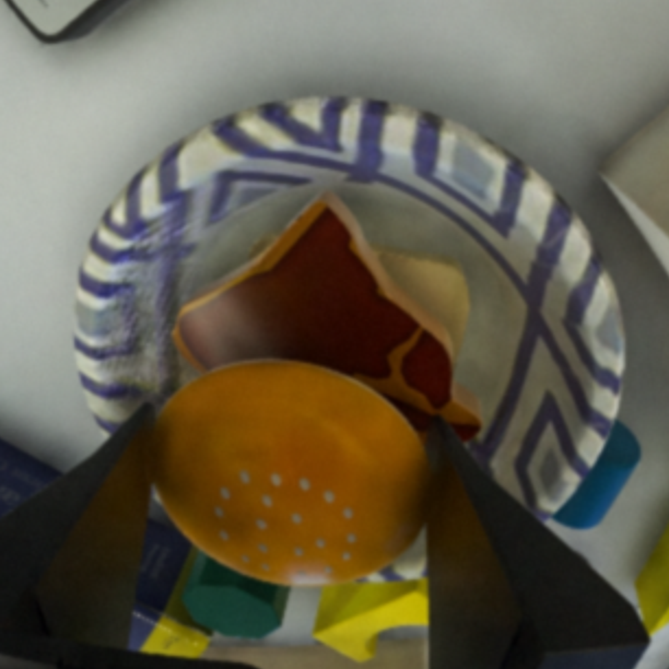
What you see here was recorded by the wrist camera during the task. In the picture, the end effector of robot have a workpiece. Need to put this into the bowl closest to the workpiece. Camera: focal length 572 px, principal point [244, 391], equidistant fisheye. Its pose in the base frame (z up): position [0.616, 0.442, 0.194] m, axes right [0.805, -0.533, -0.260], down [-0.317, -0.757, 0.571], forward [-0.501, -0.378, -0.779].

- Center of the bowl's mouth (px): [332, 407]
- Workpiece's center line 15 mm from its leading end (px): [278, 513]
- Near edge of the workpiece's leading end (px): [317, 360]
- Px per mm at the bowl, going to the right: 3.9
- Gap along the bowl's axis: 10 mm
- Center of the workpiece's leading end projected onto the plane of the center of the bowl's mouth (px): [297, 447]

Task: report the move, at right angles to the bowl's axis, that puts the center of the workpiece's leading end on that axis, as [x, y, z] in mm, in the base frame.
[15.4, 8.3, 0.0]

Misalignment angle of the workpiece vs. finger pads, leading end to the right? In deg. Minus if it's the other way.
8

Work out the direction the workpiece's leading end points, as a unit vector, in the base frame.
[-0.01, 0.02, -1.00]

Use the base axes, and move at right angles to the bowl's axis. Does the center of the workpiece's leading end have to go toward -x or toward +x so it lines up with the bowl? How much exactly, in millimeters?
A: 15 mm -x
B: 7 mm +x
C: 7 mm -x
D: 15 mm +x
D

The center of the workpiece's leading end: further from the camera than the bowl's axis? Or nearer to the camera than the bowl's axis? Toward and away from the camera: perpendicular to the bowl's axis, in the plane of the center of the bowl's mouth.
Further

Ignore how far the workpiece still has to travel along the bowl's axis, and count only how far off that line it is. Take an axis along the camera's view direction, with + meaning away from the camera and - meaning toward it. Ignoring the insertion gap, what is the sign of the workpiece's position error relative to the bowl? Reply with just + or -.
+

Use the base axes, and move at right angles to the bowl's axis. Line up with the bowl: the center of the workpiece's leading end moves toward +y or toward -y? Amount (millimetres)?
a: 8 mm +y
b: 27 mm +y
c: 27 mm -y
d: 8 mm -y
a

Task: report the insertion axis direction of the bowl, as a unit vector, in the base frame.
[0.00, 0.00, -1.00]
